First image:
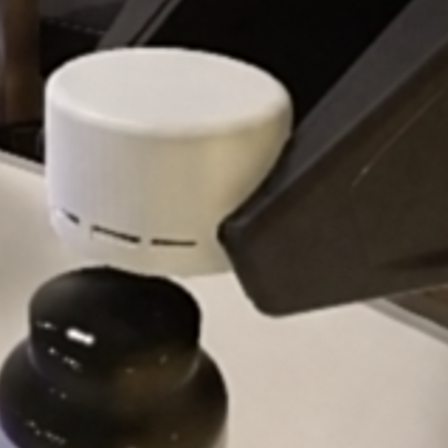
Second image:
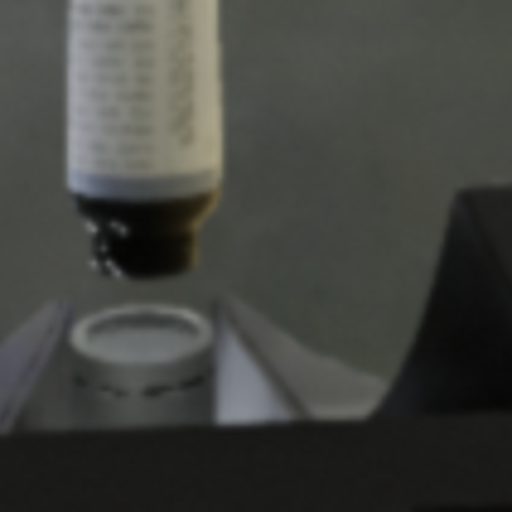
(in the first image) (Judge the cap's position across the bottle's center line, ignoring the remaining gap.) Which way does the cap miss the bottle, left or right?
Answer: right

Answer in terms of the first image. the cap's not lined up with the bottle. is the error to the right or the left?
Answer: to the right

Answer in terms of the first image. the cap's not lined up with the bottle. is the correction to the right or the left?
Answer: to the left

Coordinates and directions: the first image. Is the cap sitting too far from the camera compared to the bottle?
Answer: Yes
